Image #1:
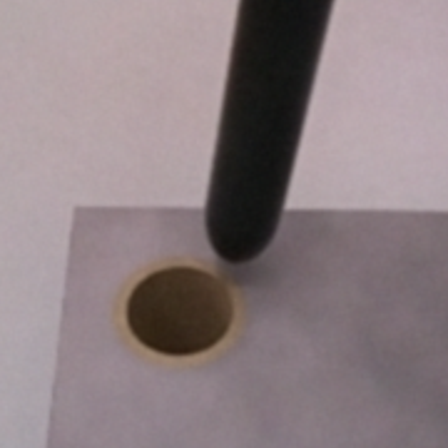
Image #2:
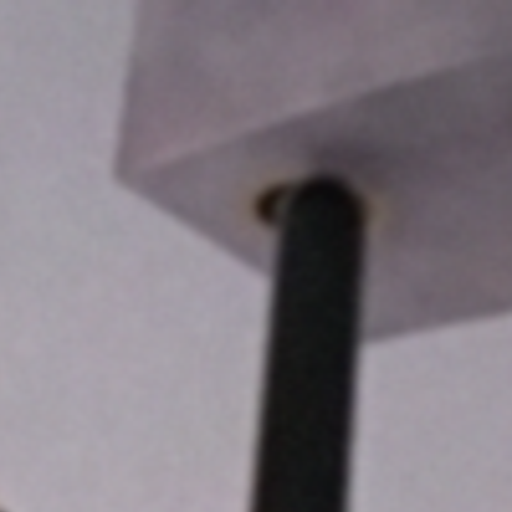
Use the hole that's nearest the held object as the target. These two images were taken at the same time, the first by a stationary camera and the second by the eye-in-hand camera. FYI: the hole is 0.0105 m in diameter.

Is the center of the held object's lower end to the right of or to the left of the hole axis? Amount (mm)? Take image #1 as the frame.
5.2 mm right
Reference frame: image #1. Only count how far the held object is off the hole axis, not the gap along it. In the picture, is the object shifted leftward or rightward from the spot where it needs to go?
It's shifted rightward.
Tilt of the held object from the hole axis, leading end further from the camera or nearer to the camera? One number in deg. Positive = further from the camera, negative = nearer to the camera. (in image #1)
-8
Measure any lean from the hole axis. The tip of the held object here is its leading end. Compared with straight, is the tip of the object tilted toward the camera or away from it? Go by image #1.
The tip is tilted 8° toward the camera.
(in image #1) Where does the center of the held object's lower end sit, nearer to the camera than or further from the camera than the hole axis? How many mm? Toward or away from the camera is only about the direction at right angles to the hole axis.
5.5 mm further
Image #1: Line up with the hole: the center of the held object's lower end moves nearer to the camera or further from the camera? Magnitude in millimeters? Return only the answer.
5.5 mm nearer
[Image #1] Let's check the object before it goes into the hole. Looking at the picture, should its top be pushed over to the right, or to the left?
Left
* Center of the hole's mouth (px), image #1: (180, 309)
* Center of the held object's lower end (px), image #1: (234, 256)
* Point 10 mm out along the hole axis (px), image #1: (179, 248)
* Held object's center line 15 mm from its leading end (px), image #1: (257, 141)
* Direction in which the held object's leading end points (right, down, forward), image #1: [-0.18, 0.71, 0.68]
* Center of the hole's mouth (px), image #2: (314, 211)
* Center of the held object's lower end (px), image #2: (325, 180)
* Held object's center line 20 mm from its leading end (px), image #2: (312, 344)
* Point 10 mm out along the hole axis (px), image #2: (306, 298)
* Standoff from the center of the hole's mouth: 1.5 mm
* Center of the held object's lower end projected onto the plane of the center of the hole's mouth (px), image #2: (326, 166)
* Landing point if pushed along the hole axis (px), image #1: (233, 265)
